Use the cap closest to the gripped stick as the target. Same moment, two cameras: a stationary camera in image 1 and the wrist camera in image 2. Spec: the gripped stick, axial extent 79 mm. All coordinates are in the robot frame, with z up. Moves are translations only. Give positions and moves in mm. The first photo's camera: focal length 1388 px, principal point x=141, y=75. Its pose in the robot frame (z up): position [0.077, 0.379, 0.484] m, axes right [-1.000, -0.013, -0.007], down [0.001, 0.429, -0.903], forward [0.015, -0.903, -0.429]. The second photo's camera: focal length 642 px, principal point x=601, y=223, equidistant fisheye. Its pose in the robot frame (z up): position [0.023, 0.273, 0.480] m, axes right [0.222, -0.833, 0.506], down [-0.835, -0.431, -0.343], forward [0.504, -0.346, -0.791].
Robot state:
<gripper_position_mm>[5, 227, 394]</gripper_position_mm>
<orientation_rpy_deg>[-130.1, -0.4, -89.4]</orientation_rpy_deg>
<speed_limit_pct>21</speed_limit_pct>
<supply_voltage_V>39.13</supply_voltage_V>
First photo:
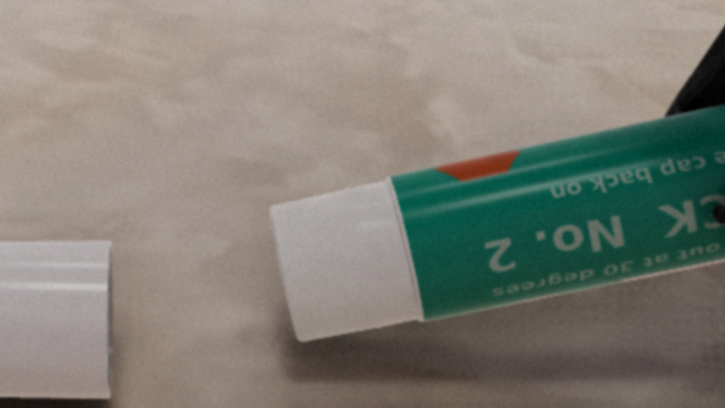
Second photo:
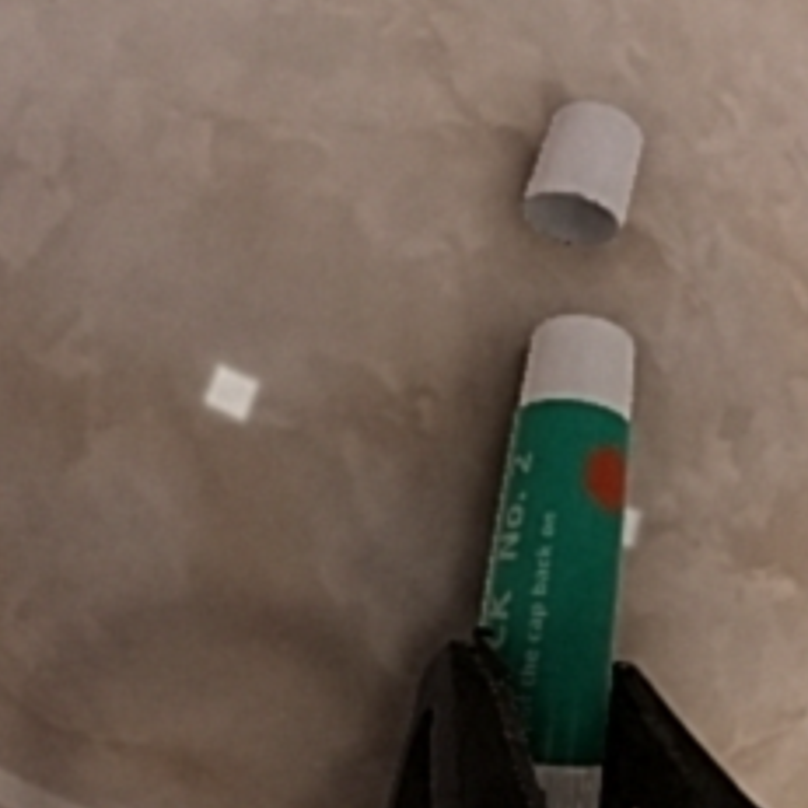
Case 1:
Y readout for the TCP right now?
227 mm

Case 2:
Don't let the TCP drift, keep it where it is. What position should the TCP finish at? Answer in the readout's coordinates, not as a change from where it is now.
[5, 227, 394]

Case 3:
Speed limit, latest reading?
21%
